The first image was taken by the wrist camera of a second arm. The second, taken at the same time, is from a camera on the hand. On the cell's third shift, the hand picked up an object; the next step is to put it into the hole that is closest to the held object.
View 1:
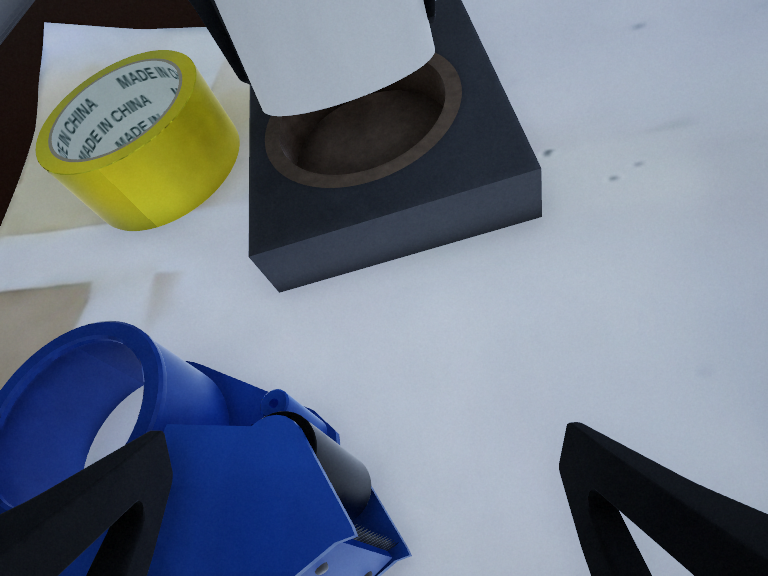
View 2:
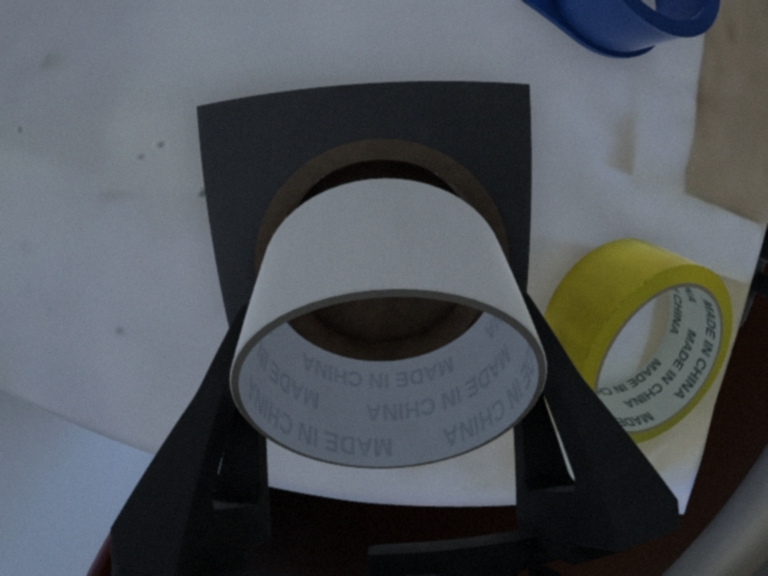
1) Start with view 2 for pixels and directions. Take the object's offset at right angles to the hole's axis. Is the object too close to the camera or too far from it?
Too far
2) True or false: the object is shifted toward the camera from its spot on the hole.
False
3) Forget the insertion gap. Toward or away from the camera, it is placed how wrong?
Too far away from the camera
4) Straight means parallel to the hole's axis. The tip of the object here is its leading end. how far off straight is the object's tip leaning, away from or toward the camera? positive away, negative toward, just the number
-21°
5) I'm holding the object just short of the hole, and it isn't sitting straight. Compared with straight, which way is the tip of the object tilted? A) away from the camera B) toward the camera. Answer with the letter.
B
